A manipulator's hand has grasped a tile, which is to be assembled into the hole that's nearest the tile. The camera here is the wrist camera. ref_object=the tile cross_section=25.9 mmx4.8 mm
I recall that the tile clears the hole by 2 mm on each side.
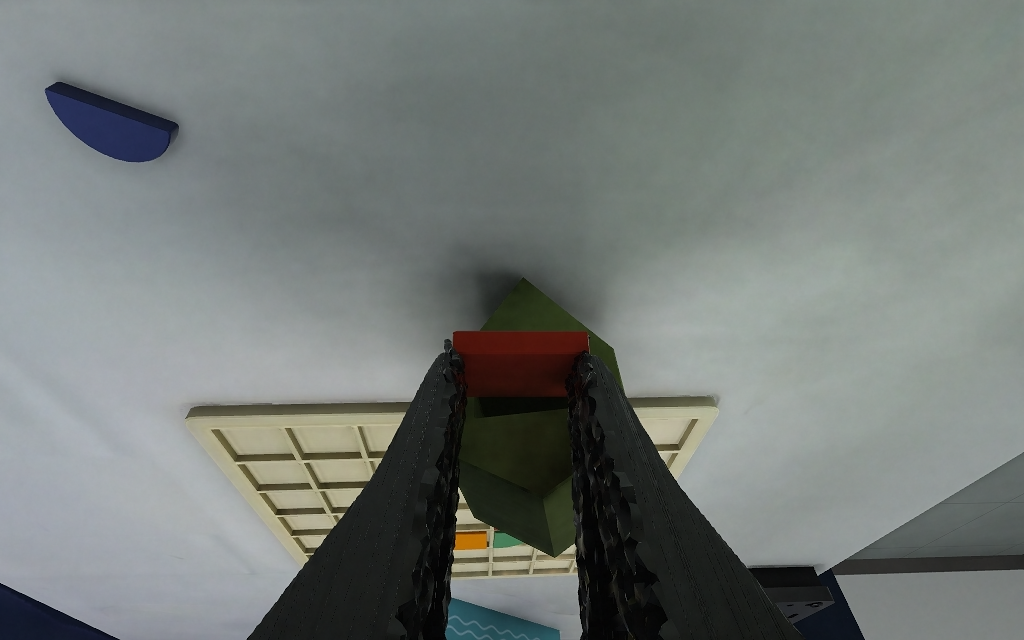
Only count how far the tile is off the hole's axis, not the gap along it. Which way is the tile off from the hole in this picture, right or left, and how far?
Left, 3.9 mm
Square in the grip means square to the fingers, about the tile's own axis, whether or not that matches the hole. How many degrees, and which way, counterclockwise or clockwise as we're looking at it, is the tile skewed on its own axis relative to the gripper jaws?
1.5 degrees counterclockwise
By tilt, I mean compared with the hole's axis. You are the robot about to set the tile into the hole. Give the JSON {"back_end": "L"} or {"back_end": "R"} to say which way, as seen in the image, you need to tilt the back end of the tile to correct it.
{"back_end": "L"}
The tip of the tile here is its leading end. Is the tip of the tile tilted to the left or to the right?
The tip is tilted to the left.
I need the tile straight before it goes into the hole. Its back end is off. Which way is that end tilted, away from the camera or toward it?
Toward the camera.
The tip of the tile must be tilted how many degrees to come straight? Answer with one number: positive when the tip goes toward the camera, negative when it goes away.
+18.2°
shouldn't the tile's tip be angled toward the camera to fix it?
yes
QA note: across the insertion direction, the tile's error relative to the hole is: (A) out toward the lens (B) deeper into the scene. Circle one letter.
A
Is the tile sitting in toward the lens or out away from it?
in
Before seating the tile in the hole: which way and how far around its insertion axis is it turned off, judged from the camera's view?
clockwise 2.2°
